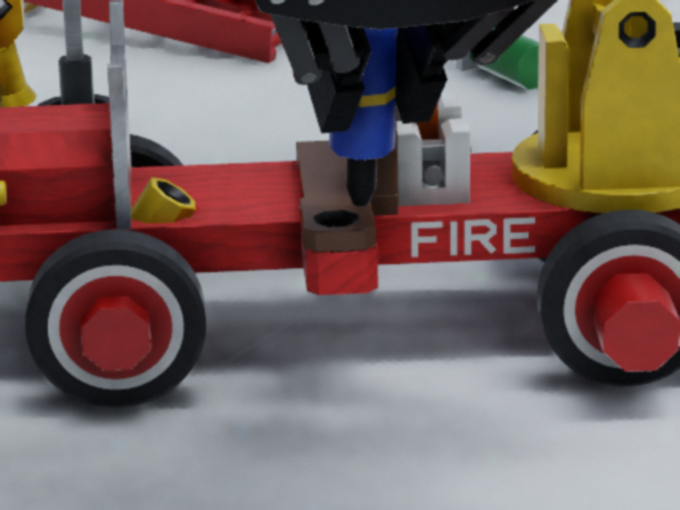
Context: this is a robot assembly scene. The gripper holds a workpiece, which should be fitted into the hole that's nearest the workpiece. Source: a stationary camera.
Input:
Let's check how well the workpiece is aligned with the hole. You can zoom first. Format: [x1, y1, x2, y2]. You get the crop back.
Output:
[280, 90, 440, 250]
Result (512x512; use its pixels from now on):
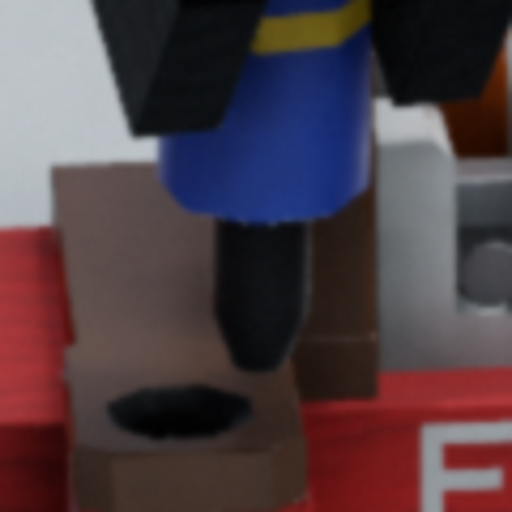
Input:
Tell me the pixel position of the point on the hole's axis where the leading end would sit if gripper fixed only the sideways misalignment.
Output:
(178, 363)
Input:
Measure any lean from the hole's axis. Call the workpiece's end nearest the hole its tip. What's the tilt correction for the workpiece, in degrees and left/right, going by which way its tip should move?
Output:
2° right
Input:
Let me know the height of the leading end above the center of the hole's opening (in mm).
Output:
4.4
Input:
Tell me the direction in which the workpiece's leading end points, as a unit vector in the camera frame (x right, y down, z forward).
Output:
[-0.02, 0.90, 0.43]
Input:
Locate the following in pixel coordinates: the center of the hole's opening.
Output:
(179, 412)
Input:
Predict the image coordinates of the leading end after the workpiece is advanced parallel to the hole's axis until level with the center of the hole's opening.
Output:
(259, 413)
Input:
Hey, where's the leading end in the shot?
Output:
(258, 364)
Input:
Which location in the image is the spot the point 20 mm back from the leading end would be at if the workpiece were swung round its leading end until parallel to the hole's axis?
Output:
(253, 135)
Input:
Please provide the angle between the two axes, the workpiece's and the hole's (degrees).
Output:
4
